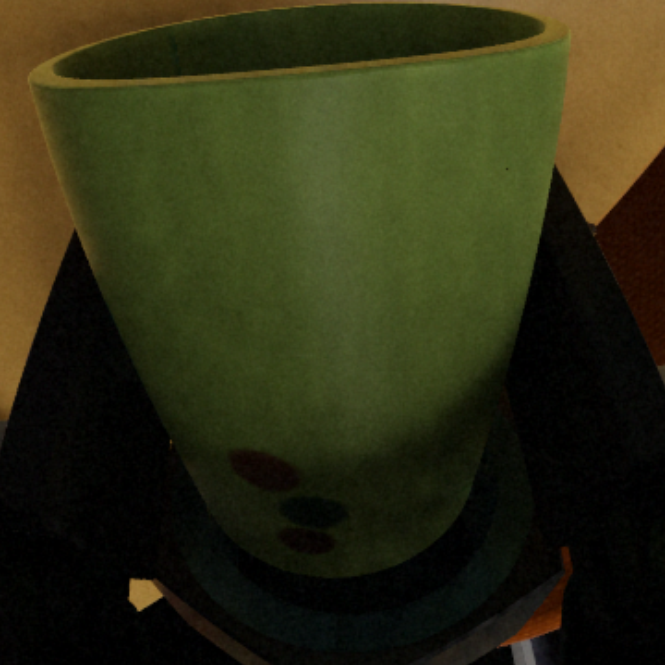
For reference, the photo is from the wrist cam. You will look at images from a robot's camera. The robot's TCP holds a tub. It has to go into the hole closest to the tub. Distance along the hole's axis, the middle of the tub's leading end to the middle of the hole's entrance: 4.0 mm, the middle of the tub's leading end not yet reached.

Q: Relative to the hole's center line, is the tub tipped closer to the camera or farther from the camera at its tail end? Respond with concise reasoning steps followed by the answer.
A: Leading end at (337, 463)
50 mm back along its center line: (302, 86)
If it were straight, that would be at (310, 97)
The difference has a component of 14.0 px farther from the camera
At about 3.58 px/mm, that's 14.0 / 3.58 = 3.9 mm
Its tail end leans asin(3.9 / 50) = 4° that way, so its leading end points closer to the camera
Answer: Farther
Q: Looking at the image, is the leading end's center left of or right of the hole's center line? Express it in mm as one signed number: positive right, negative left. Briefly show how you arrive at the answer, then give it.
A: Leading end at (337, 463), hole at (351, 478)
Gap along the axis ≈ 4.0 mm
Pushed straight in, it lands at (338, 478)
Its miss has a component of 12.5 px left
Scale that way ≈ 7.17 px/mm
Offset = 12.5 / 7.17 = 1.7 mm
Answer: -1.7
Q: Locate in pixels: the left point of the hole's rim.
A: (207, 481)
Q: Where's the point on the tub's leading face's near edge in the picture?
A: (343, 581)
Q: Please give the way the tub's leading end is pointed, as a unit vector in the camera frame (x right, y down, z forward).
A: [0.07, 0.91, 0.41]
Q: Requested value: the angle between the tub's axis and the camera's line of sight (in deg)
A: 38°
